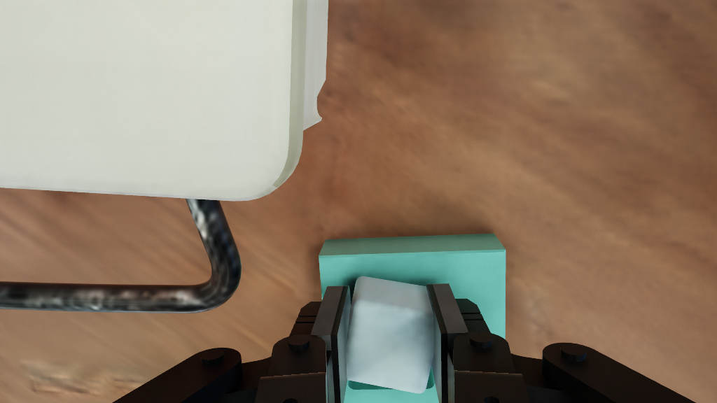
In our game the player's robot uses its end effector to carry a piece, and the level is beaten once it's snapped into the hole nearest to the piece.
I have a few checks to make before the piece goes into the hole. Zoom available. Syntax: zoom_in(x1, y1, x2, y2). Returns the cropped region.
zoom_in(250, 133, 520, 403)
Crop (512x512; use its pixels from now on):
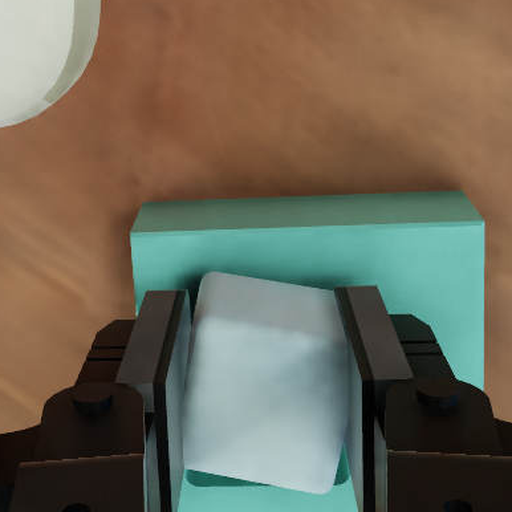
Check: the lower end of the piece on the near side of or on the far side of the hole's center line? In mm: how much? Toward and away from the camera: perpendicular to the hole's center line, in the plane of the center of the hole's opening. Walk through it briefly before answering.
Leading end at (261,348), hole at (264,406)
Gap along the axis ≈ 4.4 mm
Pushed straight in, it lands at (261,336)
Its miss has a component of 69.8 px to the near side
Scale that way ≈ 5.28 px/mm
Offset = 69.8 / 5.28 = 13.2 mm
Answer: near side, 13.2 mm
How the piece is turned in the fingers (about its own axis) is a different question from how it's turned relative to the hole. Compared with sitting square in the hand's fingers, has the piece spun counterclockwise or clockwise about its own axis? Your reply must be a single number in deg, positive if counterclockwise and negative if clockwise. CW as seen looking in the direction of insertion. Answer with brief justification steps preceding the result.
Across its leading end, its midline runs from (189,332) to (334,363)
Square in the fingers, that would run from (188,349) to (336,346)
So it's rolled about 14° clockwise
Answer: -14
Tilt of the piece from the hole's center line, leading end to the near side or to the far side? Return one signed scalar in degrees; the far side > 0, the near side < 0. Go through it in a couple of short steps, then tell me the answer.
If it were straight, the piece would be seen about 25° from end-on
It's seen about 25° from end-on
Its back end leans 25 - 25 = 0°
Answer: 0
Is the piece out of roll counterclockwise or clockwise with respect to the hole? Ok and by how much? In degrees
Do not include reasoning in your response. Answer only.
clockwise, 14°
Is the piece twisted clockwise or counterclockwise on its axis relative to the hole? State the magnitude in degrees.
clockwise, 14°
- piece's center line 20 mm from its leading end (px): (262,405)
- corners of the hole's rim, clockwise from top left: (174,326), (348,321), (352,485), (184,487)
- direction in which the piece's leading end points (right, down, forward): [0.05, -0.20, 0.98]
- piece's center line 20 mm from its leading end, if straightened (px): (261,407)
